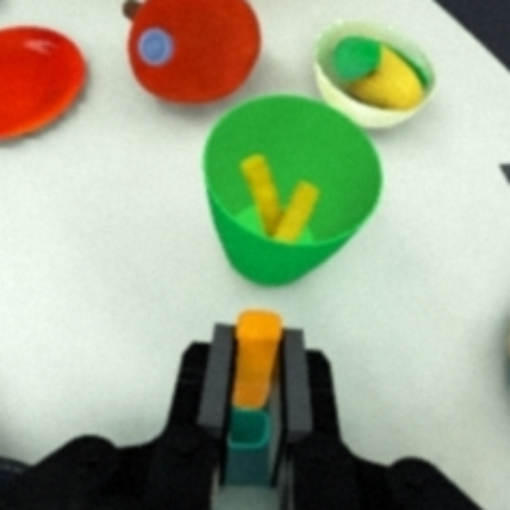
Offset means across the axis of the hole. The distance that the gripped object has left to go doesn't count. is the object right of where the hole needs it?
yes
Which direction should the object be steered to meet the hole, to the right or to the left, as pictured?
It should be steered to the left.
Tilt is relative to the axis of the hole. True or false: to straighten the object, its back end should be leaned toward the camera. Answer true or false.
false
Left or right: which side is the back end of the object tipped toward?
Right
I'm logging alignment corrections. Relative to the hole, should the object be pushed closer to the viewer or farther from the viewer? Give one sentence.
It should be pushed closer to the viewer.
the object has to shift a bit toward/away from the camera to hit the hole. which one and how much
toward, 2.3 mm
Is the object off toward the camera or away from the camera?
away from the camera
